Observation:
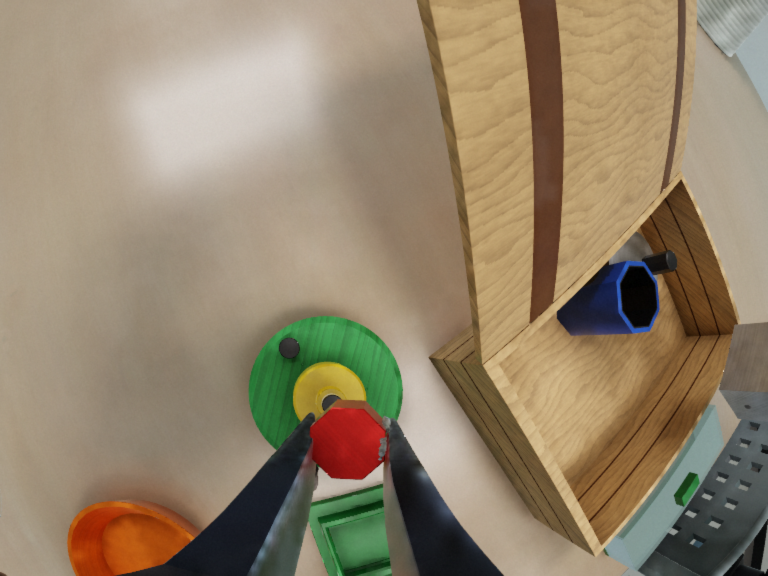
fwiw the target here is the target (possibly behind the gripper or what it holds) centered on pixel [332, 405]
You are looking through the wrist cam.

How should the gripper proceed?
Tilt the gripped object's rear end 12 degrees right, pivoting on its leading end. Shift the gripped object 2 mm left and 3 mm up in the image. Then slide it straight on.
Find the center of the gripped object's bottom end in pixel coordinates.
[350, 431]
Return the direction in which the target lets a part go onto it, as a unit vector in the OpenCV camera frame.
[-0.23, 0.12, 0.97]
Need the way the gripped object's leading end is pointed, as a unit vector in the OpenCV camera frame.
[-0.02, 0.14, 0.99]
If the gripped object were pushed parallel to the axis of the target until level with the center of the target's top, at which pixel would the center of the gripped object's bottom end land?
[339, 412]
